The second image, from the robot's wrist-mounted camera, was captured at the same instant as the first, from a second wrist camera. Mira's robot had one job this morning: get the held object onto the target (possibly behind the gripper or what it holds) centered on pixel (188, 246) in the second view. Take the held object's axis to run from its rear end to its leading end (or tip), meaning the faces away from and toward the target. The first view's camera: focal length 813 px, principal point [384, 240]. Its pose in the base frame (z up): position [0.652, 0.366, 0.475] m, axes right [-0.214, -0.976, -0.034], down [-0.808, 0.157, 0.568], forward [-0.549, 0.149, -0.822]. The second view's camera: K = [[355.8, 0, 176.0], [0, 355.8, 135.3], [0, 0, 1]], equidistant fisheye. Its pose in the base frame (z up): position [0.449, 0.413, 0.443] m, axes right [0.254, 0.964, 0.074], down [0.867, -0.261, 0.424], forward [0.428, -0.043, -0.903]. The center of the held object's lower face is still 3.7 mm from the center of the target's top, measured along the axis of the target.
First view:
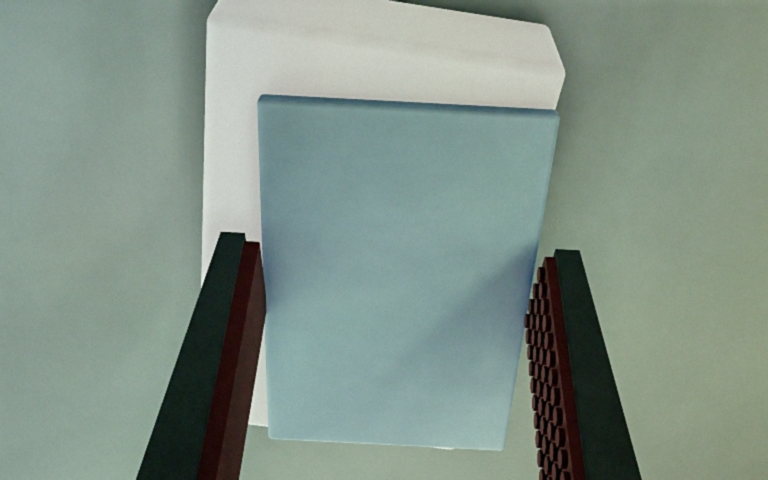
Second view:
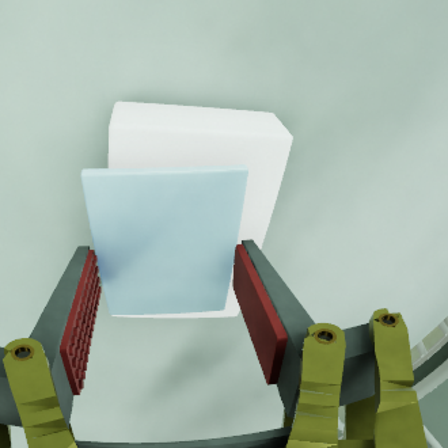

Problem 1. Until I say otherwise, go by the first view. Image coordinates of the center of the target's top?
[353, 273]
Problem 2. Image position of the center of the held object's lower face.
[396, 288]
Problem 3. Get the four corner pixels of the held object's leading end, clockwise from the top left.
[259, 92], [557, 108], [502, 441], [270, 429]
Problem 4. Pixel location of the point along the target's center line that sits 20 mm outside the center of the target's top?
[346, 335]
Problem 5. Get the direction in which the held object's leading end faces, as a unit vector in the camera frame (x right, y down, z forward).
[0.02, -0.51, 0.86]
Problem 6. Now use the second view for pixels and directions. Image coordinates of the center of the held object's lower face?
[166, 252]
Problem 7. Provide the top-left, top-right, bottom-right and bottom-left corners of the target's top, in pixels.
[108, 123], [295, 136], [238, 317], [110, 317]
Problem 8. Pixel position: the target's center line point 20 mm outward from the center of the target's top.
[193, 281]
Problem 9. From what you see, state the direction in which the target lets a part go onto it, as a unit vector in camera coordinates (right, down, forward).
[-0.07, -0.42, 0.90]
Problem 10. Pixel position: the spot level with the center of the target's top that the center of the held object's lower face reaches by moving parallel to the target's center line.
[165, 246]
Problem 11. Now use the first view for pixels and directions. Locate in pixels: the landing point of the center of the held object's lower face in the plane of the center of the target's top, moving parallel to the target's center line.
[396, 278]
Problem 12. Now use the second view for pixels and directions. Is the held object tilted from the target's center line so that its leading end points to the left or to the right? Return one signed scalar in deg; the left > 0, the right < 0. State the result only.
-1
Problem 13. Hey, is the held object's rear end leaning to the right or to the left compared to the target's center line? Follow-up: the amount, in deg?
Left, 1°
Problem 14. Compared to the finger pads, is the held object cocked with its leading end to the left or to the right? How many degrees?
Can't tell exactly from this view: somewhere between 23° left and 13° right. A closer look or another angle would help.
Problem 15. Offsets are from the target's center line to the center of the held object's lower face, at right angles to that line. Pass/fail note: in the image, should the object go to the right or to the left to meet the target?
To the right
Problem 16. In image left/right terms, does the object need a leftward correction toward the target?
No
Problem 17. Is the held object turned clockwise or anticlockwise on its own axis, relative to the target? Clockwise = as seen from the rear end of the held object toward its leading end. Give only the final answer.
Anticlockwise
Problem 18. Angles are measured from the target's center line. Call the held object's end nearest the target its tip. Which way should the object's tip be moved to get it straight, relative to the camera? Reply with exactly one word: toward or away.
away
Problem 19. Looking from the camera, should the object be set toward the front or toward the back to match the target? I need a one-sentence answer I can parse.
It should be set toward the back.
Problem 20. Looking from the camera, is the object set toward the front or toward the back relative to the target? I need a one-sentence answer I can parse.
It is set toward the front.
